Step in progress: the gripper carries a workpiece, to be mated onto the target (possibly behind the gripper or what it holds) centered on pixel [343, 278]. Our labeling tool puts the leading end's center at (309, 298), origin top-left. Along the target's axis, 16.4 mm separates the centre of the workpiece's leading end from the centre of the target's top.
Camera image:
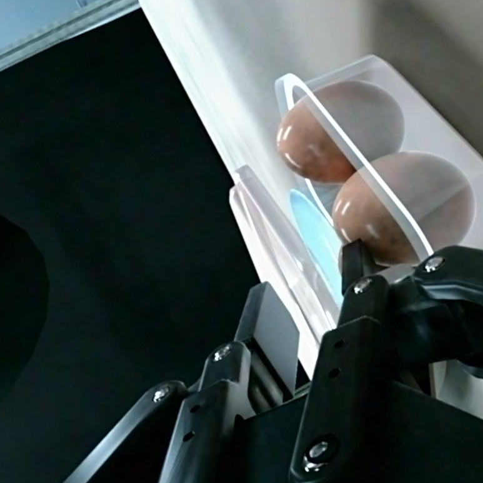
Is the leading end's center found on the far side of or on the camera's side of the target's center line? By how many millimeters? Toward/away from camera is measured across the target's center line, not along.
Can't tell exactly from this view: somewhere between 3.0 mm to the camera's side and 8.0 mm to the far side. I'd look again from closer, or from another side.
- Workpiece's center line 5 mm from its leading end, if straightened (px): (299, 304)
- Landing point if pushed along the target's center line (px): (343, 279)
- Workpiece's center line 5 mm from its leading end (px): (298, 304)
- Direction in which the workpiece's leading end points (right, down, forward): [0.90, -0.41, 0.13]

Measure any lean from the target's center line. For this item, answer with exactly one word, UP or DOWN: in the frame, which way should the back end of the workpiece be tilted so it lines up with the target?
DOWN

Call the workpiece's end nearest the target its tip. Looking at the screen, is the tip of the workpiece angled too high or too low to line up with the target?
Too low
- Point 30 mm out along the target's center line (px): (280, 314)

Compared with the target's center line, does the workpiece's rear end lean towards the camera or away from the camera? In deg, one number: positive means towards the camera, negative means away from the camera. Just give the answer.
2.7

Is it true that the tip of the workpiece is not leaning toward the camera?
Yes
